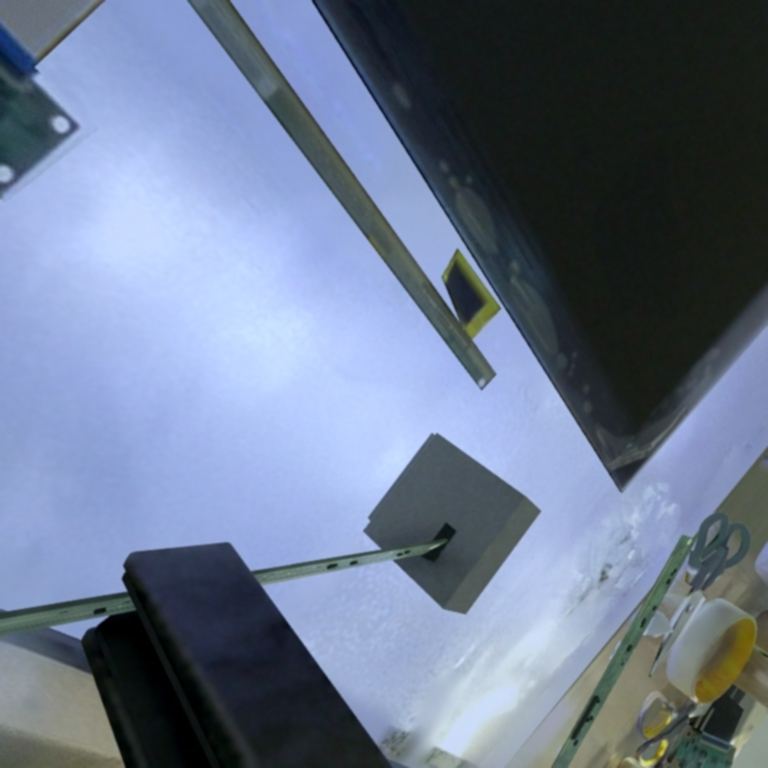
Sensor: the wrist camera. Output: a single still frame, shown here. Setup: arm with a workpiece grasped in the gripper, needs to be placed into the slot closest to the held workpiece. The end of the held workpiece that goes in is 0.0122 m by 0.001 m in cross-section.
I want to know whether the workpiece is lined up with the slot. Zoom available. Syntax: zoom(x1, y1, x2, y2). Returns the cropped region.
zoom(340, 500, 460, 620)
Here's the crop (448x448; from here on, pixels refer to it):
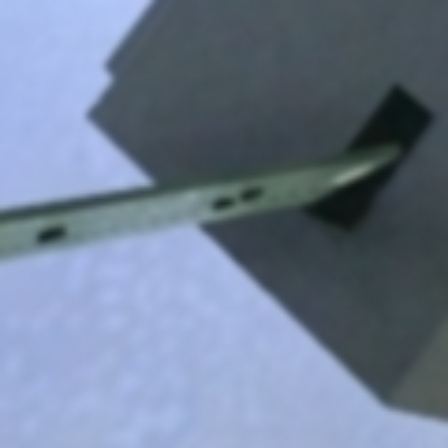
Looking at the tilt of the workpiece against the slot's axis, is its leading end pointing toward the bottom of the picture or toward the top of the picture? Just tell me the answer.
Up
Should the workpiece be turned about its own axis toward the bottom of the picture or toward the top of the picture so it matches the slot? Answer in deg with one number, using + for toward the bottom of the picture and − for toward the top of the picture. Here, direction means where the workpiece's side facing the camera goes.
-30
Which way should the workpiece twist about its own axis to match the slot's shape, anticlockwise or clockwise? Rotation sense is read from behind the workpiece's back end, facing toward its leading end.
Anticlockwise
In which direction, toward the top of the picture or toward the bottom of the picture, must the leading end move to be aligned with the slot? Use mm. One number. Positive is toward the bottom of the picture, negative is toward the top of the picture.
-1.4
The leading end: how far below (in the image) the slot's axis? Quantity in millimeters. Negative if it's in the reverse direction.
1.4
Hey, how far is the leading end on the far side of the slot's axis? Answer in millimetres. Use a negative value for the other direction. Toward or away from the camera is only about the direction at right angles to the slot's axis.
-0.8
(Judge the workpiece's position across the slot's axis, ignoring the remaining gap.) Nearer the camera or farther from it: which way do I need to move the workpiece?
Farther from it.
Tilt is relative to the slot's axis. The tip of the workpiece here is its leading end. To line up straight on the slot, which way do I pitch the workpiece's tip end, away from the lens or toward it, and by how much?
Away from the lens, 2°
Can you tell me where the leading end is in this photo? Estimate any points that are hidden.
(354, 173)
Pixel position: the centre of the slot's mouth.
(367, 164)
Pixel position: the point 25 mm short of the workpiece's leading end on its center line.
(218, 197)
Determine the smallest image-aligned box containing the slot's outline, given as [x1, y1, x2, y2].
[299, 82, 436, 248]
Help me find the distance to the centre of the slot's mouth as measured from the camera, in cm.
23.5 cm
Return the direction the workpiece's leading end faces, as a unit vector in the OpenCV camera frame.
[0.59, 0.13, 0.80]
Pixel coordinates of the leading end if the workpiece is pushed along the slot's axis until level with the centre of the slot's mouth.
(368, 179)
